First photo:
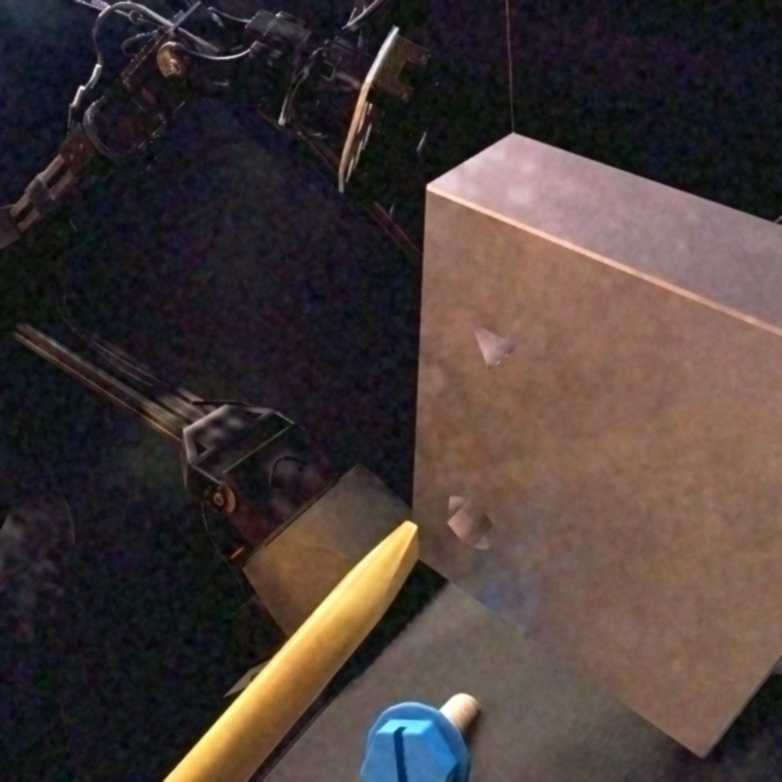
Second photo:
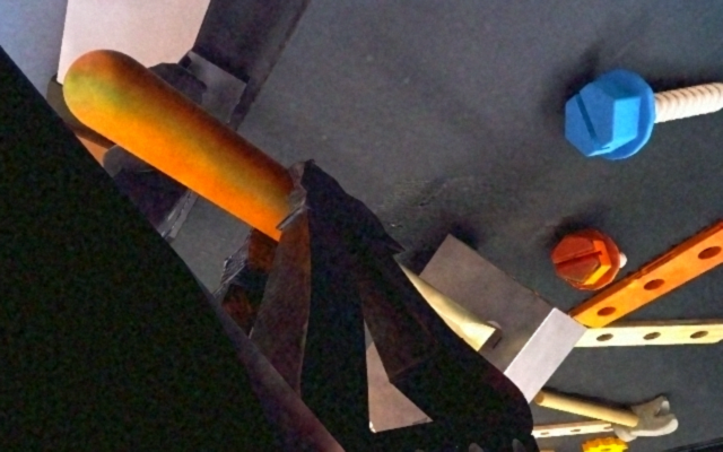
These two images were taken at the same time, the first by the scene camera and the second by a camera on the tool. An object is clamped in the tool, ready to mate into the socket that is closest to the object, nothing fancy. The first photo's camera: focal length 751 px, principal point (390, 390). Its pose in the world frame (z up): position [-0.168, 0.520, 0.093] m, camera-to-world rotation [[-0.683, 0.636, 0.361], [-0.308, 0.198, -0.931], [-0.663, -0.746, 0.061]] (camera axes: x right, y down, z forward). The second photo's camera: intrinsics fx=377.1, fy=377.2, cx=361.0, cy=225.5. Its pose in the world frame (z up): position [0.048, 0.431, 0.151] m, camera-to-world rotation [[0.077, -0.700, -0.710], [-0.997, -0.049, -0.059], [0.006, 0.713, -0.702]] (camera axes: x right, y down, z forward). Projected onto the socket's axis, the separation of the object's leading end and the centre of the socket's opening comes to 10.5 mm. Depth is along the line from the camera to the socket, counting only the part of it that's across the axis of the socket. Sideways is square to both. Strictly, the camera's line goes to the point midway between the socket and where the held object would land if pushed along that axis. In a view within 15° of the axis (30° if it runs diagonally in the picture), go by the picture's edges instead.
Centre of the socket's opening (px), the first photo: (469, 523)
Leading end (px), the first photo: (414, 537)
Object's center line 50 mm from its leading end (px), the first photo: (255, 722)
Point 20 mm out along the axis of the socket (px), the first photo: (413, 582)
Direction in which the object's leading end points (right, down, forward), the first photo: [0.61, -0.60, 0.51]
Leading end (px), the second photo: (484, 338)
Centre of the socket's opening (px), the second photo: (487, 337)
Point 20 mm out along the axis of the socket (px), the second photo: (458, 322)
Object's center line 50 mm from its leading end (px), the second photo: (400, 283)
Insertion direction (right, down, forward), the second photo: [0.77, 0.44, 0.46]
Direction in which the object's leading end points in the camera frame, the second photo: [0.74, 0.52, 0.43]
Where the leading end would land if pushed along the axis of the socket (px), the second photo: (500, 346)
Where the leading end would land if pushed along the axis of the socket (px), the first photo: (442, 508)
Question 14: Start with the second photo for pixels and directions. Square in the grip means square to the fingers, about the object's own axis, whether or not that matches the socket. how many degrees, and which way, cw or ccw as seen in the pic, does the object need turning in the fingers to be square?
30.2° cw
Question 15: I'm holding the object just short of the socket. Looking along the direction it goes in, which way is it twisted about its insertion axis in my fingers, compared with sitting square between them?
Counterclockwise
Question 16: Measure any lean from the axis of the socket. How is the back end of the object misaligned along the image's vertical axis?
Tilted up
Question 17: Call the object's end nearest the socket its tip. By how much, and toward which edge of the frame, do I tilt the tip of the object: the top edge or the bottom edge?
5.1° toward the top edge
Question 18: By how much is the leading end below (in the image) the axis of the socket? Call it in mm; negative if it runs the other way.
1.0
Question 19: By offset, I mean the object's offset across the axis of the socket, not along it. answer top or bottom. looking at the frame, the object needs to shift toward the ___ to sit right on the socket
top
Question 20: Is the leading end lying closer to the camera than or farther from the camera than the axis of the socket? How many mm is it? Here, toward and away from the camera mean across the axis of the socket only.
Closer, 7.5 mm
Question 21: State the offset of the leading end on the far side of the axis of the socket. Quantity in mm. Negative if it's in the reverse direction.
-7.5
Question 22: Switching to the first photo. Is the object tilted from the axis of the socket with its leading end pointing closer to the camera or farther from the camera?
Closer
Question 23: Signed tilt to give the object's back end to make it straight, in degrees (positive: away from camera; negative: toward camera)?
-3.7°
